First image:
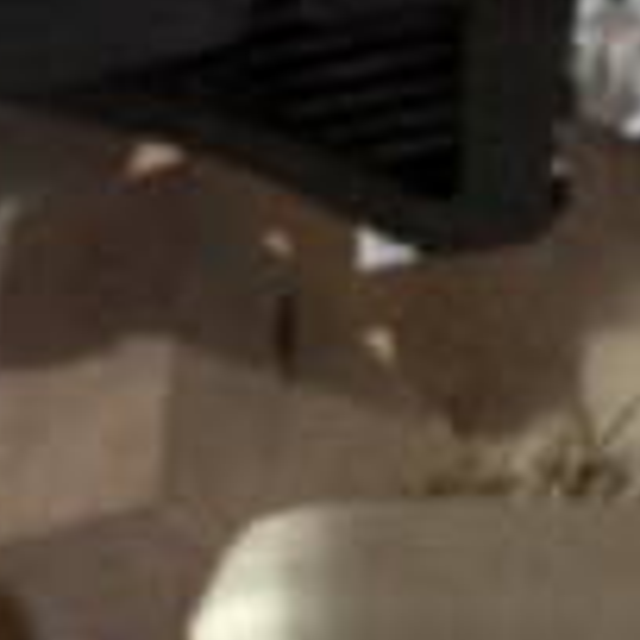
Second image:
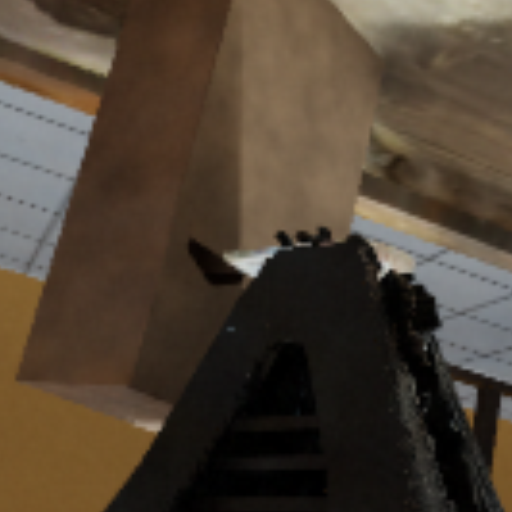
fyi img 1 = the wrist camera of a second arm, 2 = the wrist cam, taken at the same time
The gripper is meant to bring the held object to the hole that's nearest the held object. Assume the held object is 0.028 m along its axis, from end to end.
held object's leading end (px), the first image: (360, 241)
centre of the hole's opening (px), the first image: (284, 333)
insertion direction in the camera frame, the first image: [-0.90, 0.24, 0.36]
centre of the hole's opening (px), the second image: (215, 269)
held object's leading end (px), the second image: (240, 267)
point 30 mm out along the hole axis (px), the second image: (373, 262)
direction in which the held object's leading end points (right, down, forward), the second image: [-0.83, 0.02, 0.56]
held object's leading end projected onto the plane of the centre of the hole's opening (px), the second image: (178, 270)
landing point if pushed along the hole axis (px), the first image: (273, 268)
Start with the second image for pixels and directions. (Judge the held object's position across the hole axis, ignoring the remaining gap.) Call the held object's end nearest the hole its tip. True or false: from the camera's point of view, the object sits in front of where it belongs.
True
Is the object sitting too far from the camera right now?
No
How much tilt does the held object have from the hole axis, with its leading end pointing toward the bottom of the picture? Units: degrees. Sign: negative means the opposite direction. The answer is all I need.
0
